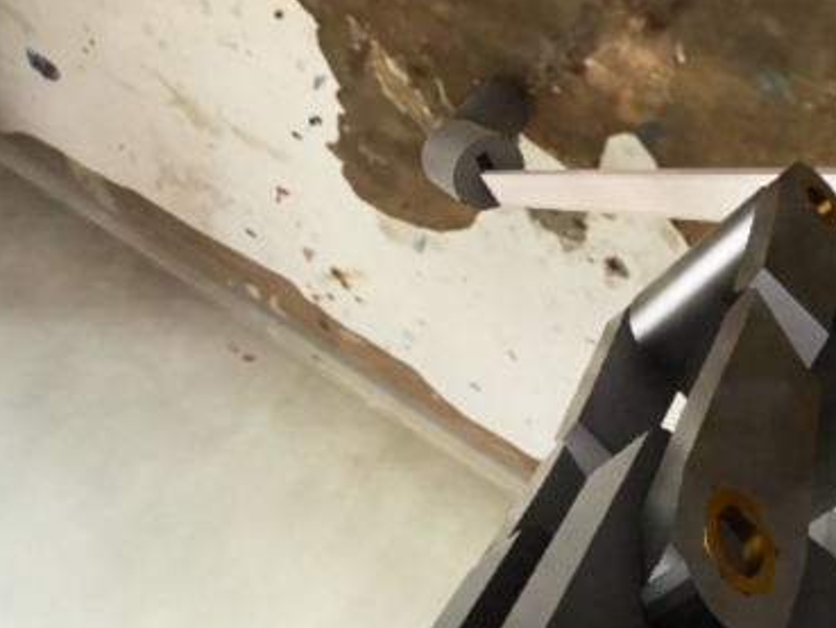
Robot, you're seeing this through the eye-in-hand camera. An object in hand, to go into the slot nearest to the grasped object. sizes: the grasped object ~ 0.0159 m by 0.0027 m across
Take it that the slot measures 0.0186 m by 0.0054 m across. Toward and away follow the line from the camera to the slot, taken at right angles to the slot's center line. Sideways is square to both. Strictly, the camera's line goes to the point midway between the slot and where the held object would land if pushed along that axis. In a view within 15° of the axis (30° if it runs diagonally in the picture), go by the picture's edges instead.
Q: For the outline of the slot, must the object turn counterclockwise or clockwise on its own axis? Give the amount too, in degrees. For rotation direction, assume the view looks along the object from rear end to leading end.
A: clockwise, 4°

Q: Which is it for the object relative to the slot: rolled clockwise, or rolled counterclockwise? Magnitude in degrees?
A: counterclockwise, 4°

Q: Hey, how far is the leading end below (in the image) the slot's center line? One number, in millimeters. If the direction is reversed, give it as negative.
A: +5

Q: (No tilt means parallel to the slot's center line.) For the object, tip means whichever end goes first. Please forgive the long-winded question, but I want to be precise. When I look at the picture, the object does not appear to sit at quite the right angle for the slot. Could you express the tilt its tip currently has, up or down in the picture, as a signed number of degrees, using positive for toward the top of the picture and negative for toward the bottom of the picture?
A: -10°
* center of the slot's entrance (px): (489, 172)
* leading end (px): (493, 187)
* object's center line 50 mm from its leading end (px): (544, 189)
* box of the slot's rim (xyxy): [474, 151, 504, 194]
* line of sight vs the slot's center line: 23°
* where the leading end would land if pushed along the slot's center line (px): (484, 182)
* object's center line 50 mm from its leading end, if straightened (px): (538, 215)
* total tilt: 11°
